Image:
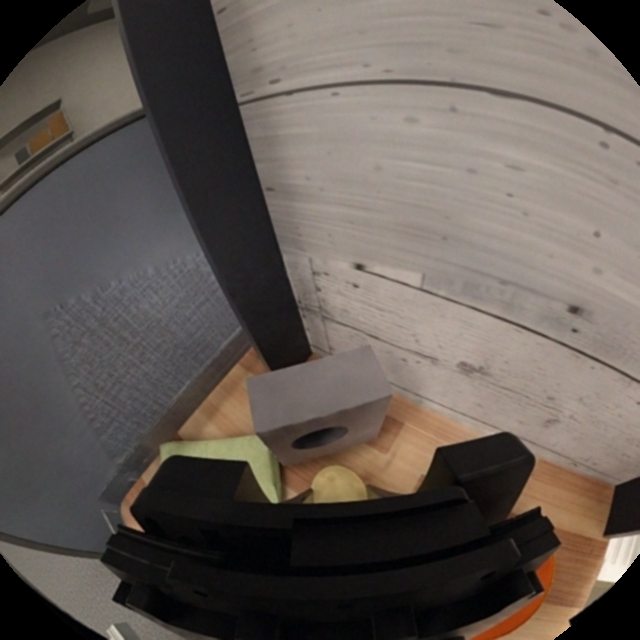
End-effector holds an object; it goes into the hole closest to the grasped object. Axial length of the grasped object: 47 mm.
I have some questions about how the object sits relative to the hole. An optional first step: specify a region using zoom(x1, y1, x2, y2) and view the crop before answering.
zoom(270, 410, 380, 520)
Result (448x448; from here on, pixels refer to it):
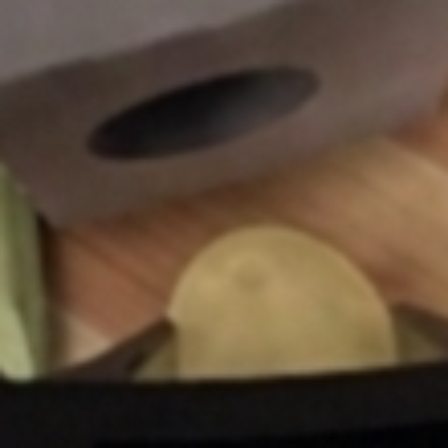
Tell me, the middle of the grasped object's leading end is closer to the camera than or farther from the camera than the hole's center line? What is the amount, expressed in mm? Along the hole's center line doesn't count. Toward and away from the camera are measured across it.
farther, 2.9 mm
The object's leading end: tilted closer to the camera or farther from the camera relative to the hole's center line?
closer
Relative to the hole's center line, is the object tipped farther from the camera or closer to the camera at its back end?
farther
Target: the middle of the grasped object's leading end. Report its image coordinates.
(238, 230)
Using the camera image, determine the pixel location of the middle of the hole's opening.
(204, 117)
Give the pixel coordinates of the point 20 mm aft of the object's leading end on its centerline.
(280, 357)
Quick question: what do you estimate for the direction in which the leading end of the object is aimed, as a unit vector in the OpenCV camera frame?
[-0.29, -0.77, 0.57]
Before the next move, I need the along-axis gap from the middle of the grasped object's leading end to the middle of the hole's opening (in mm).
17.5 mm
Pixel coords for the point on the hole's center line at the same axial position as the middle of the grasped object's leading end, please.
(239, 226)
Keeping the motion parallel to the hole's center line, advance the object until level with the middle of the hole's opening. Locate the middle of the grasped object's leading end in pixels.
(204, 123)
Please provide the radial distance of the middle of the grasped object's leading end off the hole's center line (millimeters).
2.9 mm
